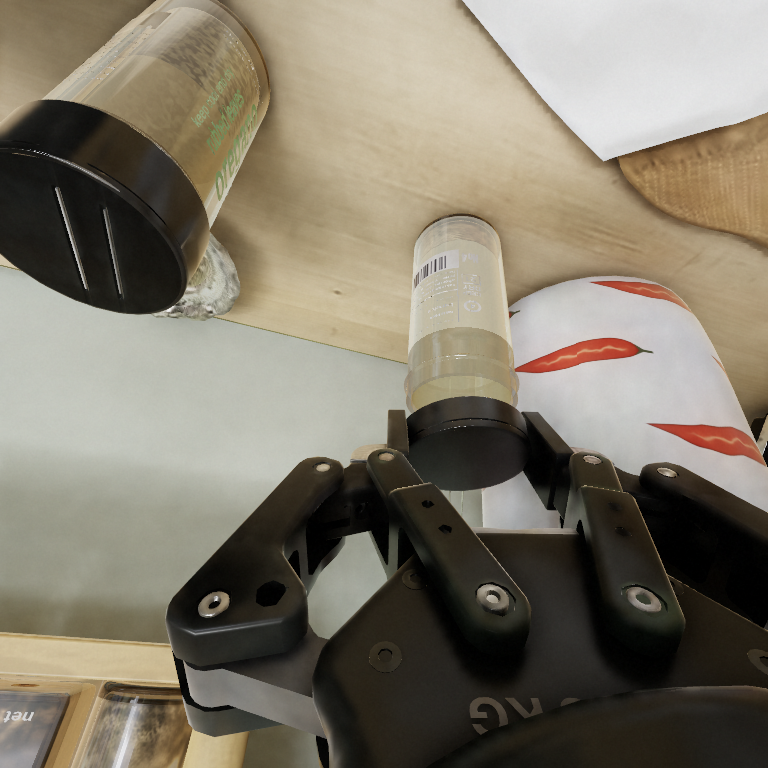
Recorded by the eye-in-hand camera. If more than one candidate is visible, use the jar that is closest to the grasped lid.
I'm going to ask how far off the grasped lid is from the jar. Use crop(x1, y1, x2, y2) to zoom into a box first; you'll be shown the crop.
crop(350, 320, 570, 540)
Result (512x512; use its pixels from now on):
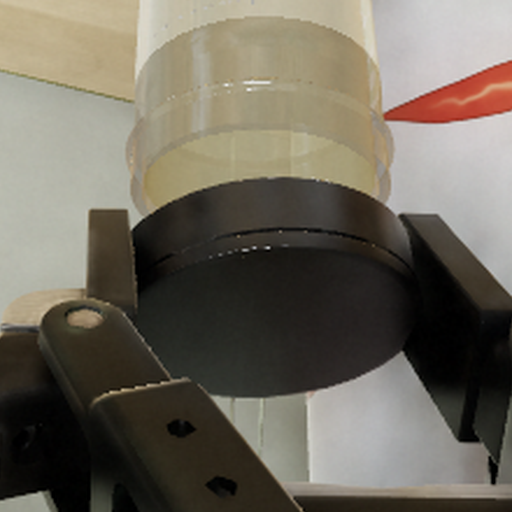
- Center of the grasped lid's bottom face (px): (258,266)
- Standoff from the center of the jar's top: 13 mm
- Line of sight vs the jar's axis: 60°
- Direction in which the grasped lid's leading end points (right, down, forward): [0.01, -0.76, 0.65]
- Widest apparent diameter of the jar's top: 261 px
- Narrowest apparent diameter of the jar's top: 129 px
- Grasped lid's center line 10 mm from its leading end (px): (265,316)

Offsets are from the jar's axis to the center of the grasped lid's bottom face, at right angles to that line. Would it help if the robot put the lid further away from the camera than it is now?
No
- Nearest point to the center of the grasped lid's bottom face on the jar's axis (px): (259,257)
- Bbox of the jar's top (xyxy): [129, 121, 389, 252]
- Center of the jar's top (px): (257,194)

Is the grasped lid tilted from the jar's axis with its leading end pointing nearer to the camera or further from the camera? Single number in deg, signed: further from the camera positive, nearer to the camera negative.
+7

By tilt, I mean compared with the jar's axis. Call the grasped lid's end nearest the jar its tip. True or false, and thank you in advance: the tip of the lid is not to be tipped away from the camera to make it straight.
True
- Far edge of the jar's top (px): (259,252)

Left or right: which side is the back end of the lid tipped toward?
Right

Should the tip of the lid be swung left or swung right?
It should be swung right.
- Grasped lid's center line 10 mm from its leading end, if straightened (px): (259,320)
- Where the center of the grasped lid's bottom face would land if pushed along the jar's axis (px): (256,204)
